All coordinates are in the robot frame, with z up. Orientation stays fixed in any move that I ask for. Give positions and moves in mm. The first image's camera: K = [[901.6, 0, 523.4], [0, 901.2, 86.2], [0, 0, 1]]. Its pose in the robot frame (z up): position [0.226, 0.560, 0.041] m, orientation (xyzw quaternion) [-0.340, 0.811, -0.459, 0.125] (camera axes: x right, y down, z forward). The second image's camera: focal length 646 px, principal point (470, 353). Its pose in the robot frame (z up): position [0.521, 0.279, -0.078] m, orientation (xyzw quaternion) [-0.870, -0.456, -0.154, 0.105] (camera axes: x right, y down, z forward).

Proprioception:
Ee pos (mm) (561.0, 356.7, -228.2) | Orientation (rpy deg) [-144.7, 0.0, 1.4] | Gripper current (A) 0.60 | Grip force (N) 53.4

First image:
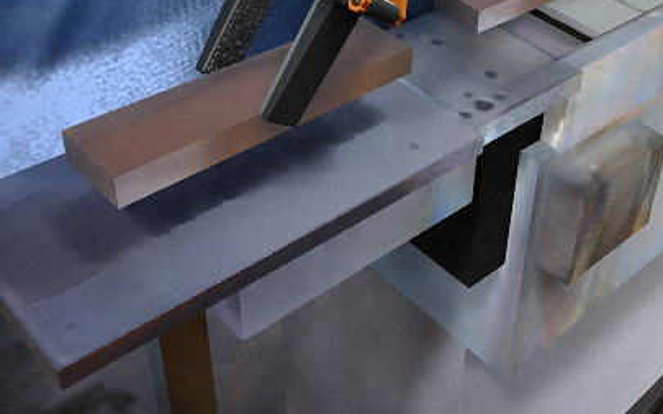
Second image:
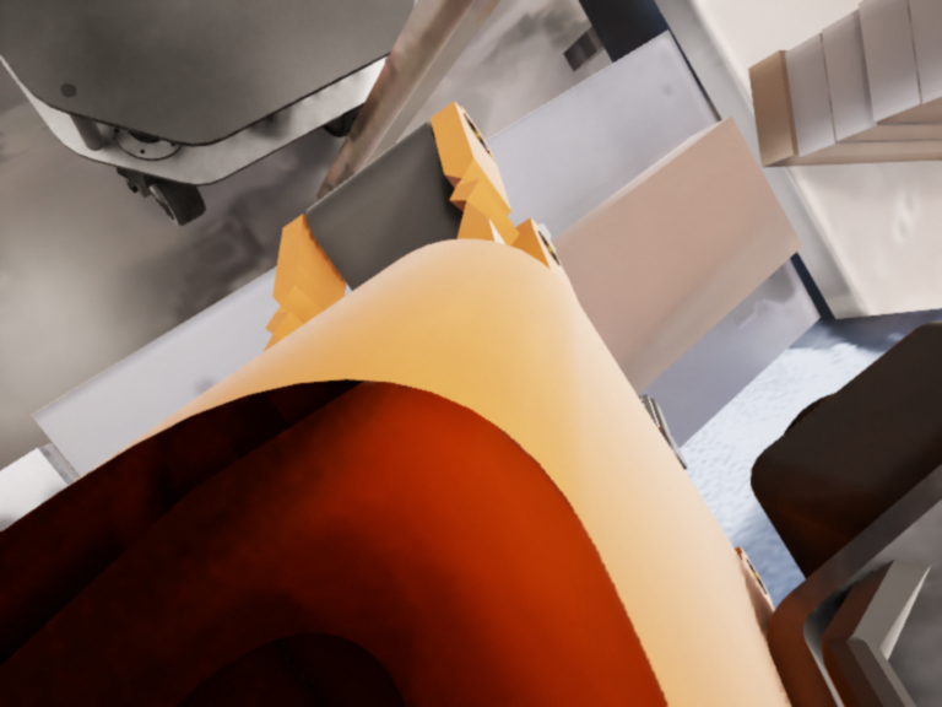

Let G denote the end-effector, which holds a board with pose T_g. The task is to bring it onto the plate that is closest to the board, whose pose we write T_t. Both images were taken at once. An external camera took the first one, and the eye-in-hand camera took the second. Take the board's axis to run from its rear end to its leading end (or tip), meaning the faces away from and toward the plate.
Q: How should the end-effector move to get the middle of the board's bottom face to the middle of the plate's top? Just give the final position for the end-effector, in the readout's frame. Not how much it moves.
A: (566.9, 368.9, -262.5)
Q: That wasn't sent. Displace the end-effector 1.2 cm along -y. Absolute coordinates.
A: (561.0, 344.7, -228.2)
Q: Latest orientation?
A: [-144.7, 0.0, 1.4]
